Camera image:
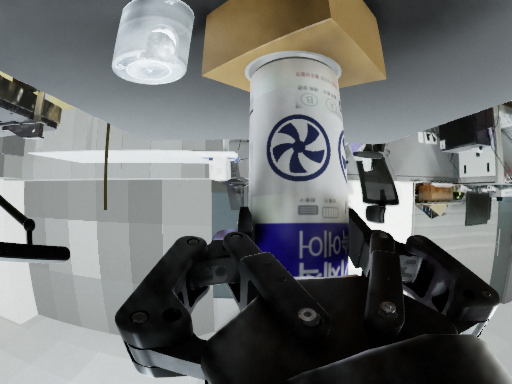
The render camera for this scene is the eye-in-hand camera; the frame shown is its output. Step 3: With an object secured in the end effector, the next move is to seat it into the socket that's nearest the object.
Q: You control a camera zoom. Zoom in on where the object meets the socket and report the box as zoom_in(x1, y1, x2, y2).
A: zoom_in(120, 0, 430, 310)
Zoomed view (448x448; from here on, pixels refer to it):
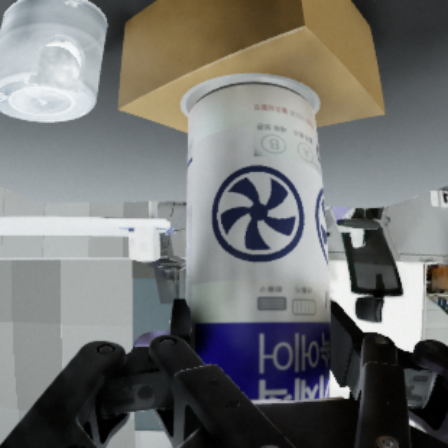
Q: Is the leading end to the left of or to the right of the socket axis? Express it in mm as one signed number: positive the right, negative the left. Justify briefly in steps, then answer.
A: Leading end at (251, 116), socket at (250, 107)
Gap along the axis ≈ 5.6 mm
Pushed straight in, it lands at (251, 106)
Its miss has a component of 0.7 px to the right
Scale that way ≈ 2.06 px/mm
Offset = 0.7 / 2.06 = 0.3 mm
Answer: 0.3
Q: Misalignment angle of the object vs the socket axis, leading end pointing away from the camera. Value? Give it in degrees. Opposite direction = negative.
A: 9
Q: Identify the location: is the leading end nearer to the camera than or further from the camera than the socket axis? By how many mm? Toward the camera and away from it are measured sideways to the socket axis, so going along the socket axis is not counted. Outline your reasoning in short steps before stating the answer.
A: Leading end at (251, 116), socket at (250, 107)
Gap along the axis ≈ 5.6 mm
Pushed straight in, it lands at (251, 106)
Its miss has a component of 0.9 px nearer to the camera
Scale that way ≈ 0.85 px/mm
Offset = 0.9 / 0.85 = 1.1 mm
Answer: nearer, 1.1 mm
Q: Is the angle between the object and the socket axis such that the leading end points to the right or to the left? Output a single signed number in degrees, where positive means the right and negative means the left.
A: -1
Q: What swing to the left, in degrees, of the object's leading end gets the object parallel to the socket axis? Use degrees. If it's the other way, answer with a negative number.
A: -1
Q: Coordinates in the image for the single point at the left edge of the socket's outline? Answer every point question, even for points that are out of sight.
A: (186, 109)
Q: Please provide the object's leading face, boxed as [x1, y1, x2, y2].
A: [190, 80, 311, 144]
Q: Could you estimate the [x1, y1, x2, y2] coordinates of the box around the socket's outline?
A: [185, 76, 314, 130]
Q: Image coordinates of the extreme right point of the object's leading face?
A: (311, 116)
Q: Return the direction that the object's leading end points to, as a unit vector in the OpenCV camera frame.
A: [0.01, -0.99, 0.15]
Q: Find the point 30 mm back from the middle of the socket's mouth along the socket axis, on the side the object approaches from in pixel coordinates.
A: (252, 164)
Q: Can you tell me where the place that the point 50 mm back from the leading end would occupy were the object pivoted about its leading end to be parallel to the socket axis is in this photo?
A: (253, 217)
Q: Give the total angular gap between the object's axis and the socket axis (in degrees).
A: 9 deg
